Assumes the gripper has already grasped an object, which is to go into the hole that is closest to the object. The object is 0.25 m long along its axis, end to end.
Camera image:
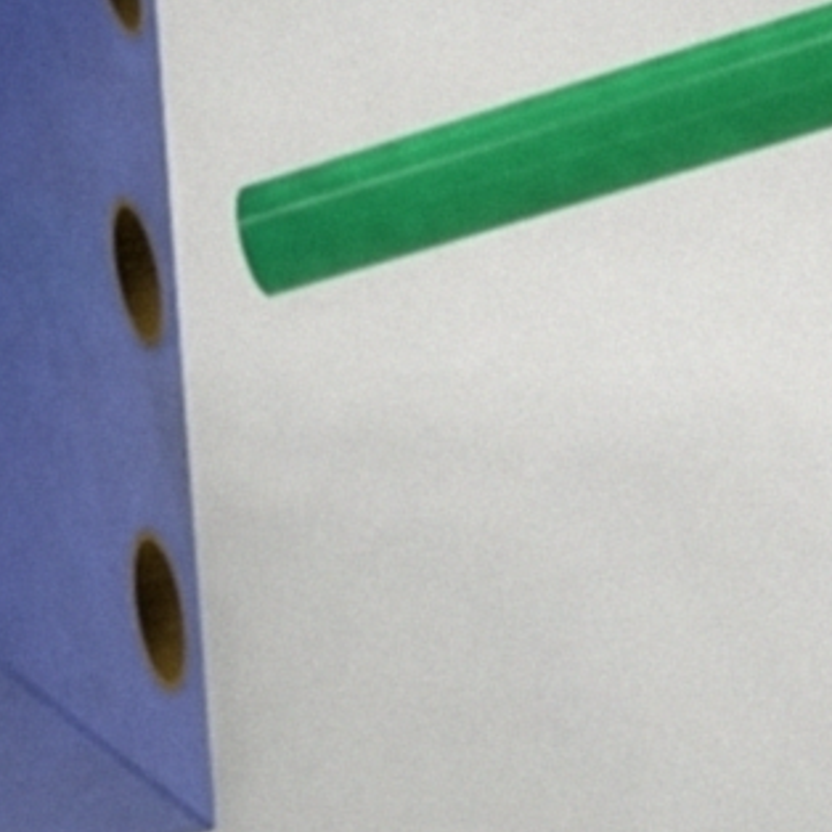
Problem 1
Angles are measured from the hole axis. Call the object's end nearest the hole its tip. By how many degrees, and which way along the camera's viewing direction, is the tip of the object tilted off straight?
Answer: 4° away from the camera

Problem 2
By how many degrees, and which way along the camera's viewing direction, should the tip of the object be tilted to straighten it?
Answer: 4° toward the camera

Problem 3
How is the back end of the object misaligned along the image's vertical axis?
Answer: Tilted up

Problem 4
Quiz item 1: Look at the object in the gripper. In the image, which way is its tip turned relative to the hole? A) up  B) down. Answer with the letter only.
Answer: B
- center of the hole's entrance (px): [137, 272]
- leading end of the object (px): [258, 241]
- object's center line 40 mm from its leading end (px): [788, 85]
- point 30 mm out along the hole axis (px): [530, 179]
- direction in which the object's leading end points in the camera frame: [-0.93, 0.24, 0.28]
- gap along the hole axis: 9.5 mm
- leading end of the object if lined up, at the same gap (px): [258, 243]
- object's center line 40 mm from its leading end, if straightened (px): [798, 112]
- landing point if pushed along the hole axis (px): [137, 270]
